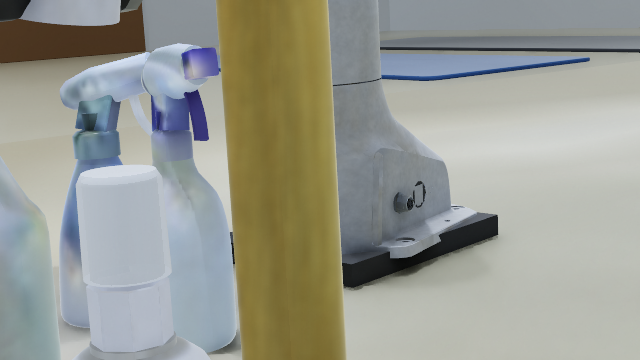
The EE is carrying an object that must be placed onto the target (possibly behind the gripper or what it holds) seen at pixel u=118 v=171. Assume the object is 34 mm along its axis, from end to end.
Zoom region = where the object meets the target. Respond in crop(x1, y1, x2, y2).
crop(0, 0, 300, 300)
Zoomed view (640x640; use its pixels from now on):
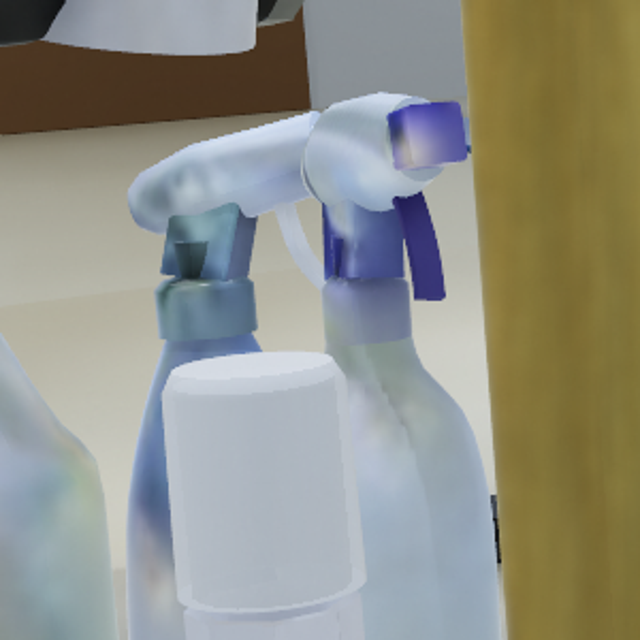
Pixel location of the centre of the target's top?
(252, 364)
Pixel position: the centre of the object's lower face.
(131, 34)
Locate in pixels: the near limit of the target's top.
(255, 378)
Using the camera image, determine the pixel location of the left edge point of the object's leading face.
(5, 24)
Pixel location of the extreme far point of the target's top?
(249, 352)
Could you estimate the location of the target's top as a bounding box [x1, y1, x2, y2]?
[165, 350, 338, 380]
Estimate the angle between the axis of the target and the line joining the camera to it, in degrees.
81.3 deg
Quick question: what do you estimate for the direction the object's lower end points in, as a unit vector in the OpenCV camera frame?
[-0.11, 0.96, 0.27]
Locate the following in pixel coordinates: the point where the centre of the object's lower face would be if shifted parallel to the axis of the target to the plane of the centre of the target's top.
(165, 381)
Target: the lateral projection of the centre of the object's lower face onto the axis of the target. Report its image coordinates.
(221, 29)
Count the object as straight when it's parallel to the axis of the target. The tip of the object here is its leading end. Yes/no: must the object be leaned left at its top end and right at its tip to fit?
yes
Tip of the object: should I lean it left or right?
Right.
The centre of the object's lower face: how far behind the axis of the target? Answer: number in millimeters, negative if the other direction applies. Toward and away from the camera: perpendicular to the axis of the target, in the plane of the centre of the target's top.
-5.4
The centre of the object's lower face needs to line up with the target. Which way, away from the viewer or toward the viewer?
away
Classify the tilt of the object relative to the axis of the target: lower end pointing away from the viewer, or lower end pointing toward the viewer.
away
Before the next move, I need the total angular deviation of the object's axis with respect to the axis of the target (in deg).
11.2 deg
